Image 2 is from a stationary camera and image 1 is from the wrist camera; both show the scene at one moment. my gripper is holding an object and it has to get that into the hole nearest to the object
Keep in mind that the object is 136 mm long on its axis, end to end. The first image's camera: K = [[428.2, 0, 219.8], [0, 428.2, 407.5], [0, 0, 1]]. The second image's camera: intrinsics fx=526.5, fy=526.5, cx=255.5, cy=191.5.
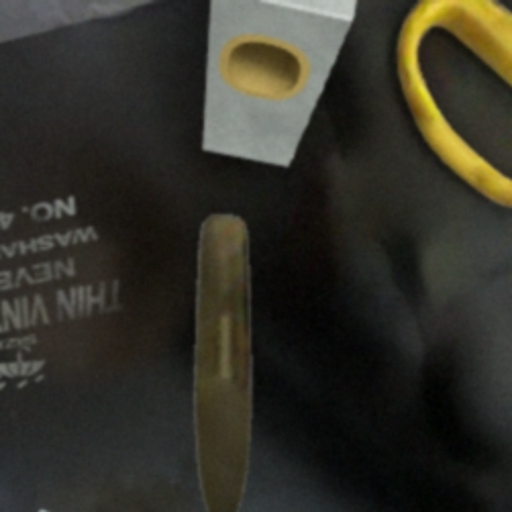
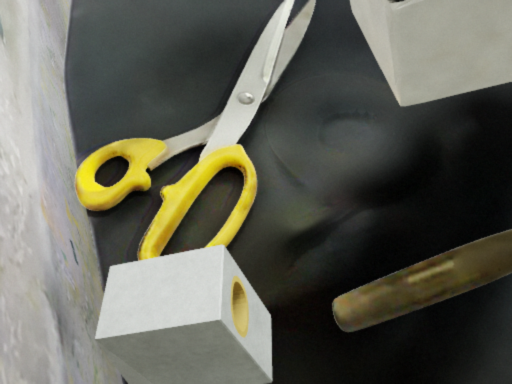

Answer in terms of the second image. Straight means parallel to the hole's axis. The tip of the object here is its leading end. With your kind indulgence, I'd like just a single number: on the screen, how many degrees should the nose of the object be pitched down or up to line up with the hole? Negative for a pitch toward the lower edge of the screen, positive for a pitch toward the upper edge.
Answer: +12°

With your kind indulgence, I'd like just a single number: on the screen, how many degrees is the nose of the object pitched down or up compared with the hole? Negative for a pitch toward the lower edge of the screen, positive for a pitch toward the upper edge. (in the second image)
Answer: -12°

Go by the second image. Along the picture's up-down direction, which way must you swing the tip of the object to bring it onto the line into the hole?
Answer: Upward

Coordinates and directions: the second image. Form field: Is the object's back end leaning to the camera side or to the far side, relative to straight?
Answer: The back end leans 6° to the camera side.

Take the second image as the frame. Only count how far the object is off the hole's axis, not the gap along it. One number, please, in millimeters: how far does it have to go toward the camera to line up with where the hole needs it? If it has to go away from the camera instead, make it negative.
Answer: +8.7 mm

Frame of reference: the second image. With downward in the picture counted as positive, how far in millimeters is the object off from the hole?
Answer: +8.6 mm
